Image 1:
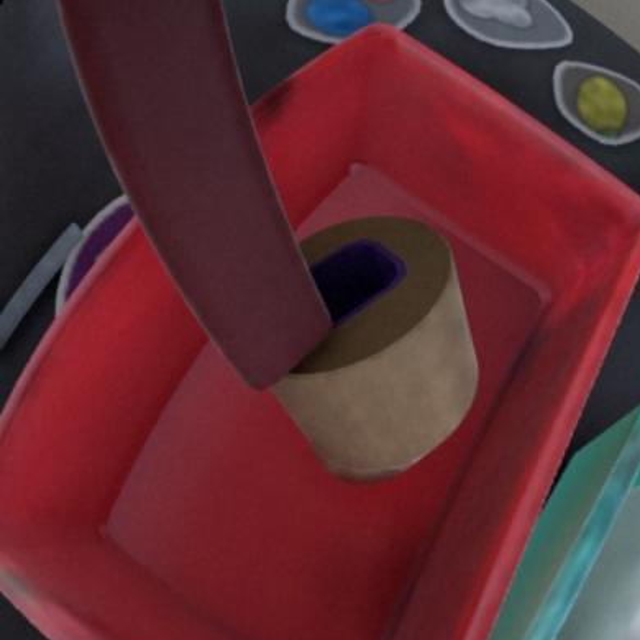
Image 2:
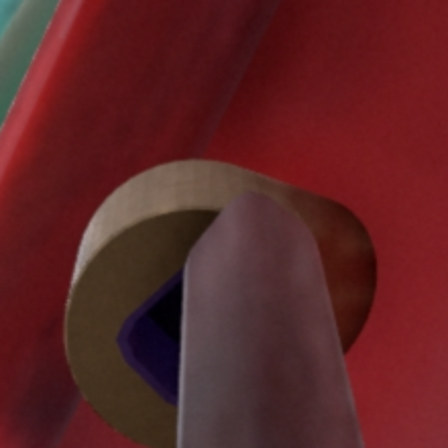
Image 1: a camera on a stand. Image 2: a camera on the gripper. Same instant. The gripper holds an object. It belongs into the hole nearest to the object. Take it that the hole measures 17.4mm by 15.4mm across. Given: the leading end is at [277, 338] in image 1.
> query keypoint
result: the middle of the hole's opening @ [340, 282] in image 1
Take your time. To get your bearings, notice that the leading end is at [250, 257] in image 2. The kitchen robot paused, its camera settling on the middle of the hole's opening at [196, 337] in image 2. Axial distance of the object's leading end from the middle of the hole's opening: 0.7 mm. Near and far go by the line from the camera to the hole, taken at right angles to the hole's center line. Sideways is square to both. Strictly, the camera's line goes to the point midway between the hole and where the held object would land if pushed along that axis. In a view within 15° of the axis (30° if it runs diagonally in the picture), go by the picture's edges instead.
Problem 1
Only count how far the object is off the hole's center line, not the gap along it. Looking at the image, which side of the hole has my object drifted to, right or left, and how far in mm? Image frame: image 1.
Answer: Left, 13 mm
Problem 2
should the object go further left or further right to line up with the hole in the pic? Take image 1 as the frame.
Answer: further right
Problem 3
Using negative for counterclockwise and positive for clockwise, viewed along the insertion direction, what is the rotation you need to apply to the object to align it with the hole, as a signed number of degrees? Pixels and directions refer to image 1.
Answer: +8.2°
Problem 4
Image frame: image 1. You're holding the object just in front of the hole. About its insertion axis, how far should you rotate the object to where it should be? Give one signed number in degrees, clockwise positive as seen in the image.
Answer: +8.2°
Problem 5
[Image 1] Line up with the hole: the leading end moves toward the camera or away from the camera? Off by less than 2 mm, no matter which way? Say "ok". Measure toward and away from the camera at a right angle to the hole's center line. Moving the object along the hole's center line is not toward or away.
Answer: Away
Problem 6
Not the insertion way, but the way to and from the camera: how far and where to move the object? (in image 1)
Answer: 6 mm farther from the camera
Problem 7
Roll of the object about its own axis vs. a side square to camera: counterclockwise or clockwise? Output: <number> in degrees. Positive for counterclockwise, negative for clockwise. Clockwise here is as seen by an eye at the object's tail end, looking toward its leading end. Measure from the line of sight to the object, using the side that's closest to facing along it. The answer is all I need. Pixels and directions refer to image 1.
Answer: 9.9
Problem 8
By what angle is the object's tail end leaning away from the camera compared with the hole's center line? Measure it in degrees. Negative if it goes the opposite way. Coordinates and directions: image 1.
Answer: -1.3
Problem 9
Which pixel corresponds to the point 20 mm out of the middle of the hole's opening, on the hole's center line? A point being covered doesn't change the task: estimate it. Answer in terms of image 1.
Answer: [301, 172]
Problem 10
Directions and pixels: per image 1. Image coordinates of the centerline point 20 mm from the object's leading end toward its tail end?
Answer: [218, 229]
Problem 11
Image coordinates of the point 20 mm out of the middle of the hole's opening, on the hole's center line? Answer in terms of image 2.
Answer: [195, 389]
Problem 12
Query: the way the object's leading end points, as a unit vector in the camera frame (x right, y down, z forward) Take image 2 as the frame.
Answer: [0.02, -0.42, 0.91]
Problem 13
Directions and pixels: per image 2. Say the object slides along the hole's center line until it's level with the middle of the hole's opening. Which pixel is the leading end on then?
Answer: [250, 255]
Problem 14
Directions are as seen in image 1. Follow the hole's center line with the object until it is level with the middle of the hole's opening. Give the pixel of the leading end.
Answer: [279, 341]
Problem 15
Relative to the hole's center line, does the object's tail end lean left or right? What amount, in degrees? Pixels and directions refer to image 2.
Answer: 0.0°
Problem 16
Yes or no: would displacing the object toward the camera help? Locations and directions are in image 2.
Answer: No
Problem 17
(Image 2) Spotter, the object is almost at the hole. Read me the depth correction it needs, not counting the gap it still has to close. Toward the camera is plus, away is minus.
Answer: -12 mm
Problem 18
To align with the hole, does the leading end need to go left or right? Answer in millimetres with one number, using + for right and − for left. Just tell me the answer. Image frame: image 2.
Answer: -8
